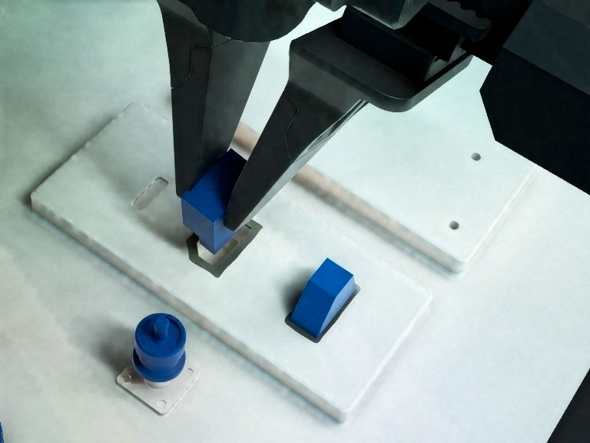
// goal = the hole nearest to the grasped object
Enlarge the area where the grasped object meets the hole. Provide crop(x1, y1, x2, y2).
crop(140, 170, 280, 310)
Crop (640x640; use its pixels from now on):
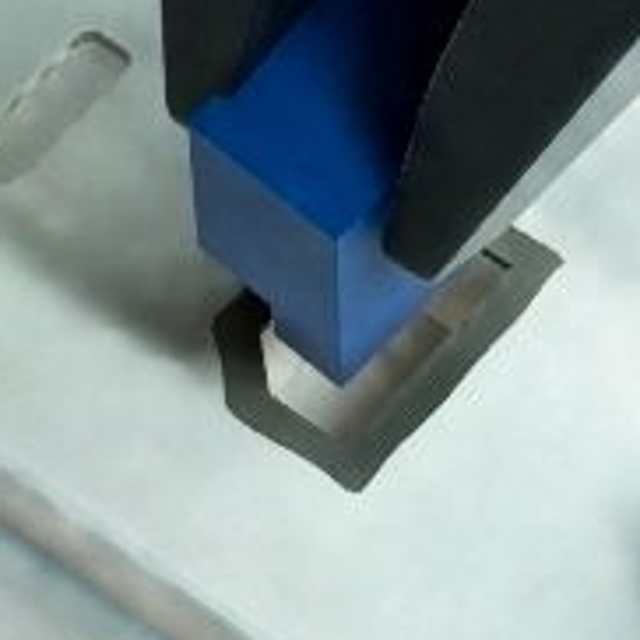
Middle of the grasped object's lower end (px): (380, 267)
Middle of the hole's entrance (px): (370, 315)
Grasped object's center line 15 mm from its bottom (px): (381, 158)
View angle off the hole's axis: 33.3°
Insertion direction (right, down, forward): [-0.14, 0.56, 0.82]
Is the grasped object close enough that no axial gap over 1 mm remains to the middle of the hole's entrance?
No
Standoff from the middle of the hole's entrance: 6.4 mm
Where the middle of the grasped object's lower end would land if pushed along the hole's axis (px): (372, 321)
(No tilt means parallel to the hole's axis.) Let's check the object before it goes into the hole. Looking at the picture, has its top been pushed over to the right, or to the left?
Left
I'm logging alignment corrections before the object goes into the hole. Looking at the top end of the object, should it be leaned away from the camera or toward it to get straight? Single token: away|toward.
away
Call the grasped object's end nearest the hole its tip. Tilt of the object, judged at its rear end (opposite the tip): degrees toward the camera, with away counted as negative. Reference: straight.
7.1°
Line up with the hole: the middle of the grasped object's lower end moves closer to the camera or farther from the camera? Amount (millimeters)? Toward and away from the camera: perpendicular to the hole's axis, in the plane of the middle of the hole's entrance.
0.4 mm farther
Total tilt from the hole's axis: 7.9°
